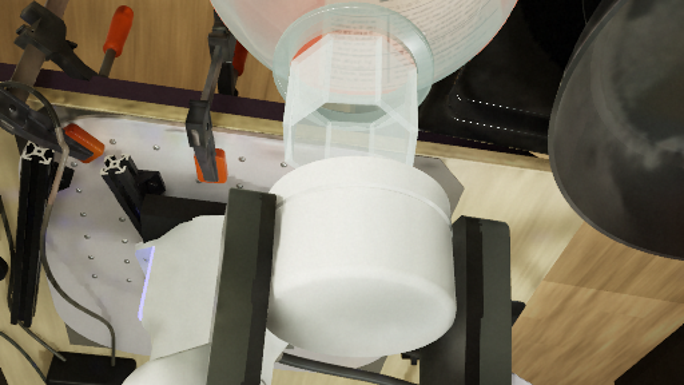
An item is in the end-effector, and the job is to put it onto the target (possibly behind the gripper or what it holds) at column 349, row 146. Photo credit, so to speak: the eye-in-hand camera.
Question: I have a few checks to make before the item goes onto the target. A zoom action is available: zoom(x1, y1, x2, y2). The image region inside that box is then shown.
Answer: zoom(160, 35, 510, 385)
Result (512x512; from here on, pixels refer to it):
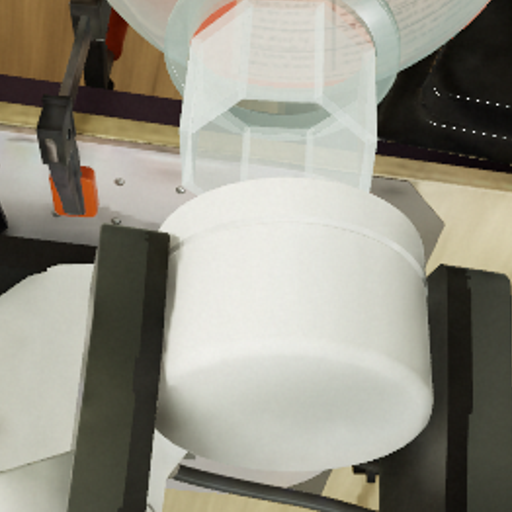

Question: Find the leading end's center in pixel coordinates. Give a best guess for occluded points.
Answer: (288, 258)

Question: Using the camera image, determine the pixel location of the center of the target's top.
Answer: (277, 163)

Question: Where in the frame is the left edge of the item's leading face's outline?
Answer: (153, 254)

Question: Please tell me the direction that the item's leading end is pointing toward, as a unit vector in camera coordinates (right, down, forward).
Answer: [0.03, -0.81, 0.58]

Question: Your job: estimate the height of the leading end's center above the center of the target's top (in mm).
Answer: 14.9 mm

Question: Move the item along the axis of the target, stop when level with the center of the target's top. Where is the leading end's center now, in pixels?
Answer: (291, 164)

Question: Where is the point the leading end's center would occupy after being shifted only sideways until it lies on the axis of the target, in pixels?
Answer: (272, 257)

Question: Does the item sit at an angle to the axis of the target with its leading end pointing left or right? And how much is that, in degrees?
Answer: Left, 1 degree

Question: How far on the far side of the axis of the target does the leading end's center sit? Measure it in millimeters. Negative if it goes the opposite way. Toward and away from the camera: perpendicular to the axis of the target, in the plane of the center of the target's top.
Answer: 0.1

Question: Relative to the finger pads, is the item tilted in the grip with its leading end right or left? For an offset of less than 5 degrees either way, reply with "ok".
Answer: ok

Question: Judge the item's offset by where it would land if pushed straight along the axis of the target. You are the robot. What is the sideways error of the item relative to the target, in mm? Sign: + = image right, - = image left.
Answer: +1.8 mm

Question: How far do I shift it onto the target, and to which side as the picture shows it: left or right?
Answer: 1.8 mm to the left

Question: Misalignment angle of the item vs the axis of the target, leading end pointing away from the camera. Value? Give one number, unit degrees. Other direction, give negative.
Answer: -4

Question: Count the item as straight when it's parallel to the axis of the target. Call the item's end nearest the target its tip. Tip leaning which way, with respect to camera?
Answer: Toward the camera.
